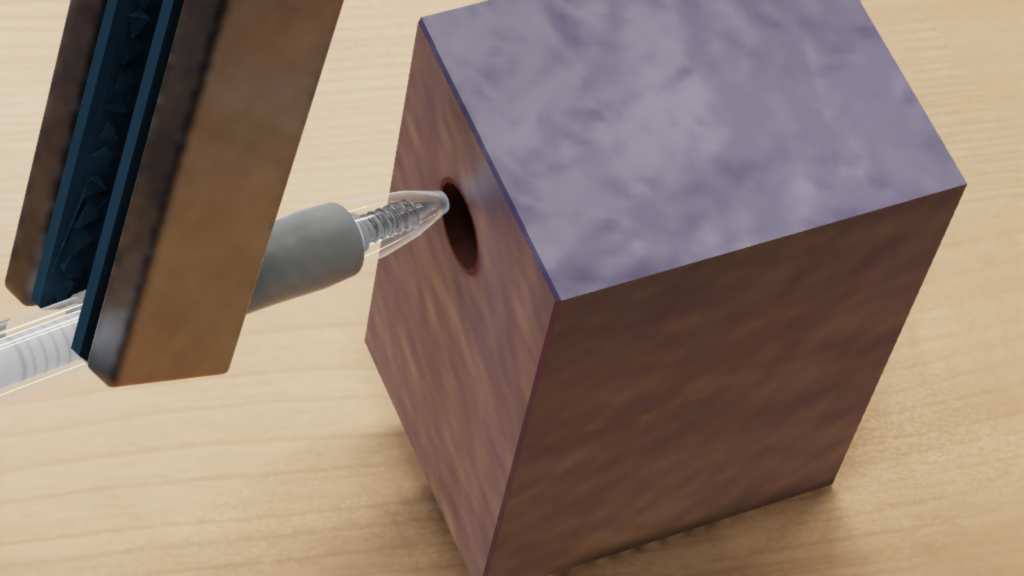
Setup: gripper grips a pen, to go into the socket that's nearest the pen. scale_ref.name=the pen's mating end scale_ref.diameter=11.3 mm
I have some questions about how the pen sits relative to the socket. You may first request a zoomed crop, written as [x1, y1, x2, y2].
[180, 110, 530, 460]
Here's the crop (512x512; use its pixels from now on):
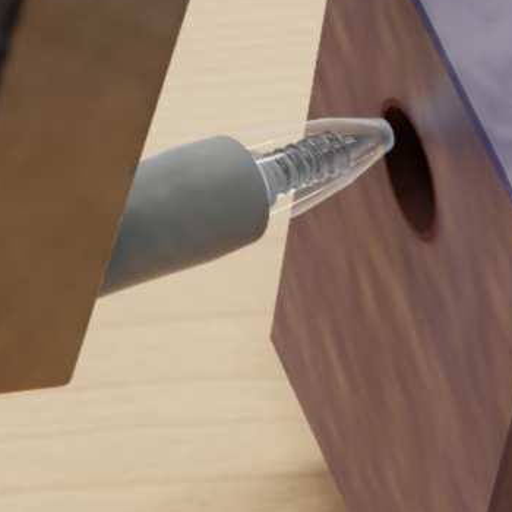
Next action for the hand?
Tilt the pen's back end 4.4 degrees up in the image and 15.0 degrees away from the camera, pivoting on its leading end. Shift the pen 4 mm down in the image and 1 mm away from the camera. Then slide it straight in.
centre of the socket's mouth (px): [408, 170]
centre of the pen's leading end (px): [384, 133]
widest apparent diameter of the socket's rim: 133 px
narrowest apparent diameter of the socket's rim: 40 px
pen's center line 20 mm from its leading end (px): [216, 195]
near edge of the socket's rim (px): [428, 164]
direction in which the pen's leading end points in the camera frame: [0.78, -0.31, 0.55]
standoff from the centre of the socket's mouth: 2 mm
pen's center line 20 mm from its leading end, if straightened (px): [191, 186]
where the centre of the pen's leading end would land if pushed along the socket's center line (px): [401, 129]
